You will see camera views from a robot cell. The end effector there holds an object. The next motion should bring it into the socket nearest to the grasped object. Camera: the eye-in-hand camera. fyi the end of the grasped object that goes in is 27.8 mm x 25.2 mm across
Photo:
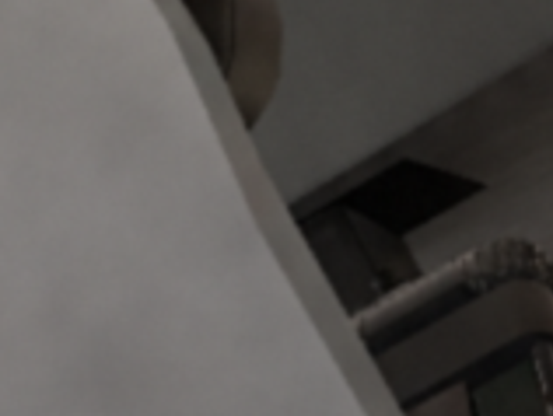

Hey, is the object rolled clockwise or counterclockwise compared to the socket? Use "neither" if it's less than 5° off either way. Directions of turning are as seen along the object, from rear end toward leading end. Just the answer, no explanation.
clockwise
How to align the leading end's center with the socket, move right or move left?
right
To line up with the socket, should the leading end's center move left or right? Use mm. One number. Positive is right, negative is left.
+9.9
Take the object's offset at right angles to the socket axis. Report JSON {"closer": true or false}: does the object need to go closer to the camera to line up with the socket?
{"closer": true}
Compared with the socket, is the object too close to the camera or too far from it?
Too far
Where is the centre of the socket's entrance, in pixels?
(357, 227)
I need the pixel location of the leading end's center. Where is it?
(284, 268)
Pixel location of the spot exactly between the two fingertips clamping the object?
(337, 384)
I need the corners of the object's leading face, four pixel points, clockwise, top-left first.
(153, 304), (339, 201), (403, 236), (238, 326)
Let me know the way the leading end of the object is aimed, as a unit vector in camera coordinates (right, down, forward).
[-0.40, -0.87, 0.27]
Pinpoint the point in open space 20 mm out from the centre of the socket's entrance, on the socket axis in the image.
(429, 378)
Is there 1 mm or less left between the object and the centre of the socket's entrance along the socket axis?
yes
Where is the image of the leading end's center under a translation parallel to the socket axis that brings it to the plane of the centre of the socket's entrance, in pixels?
(284, 267)
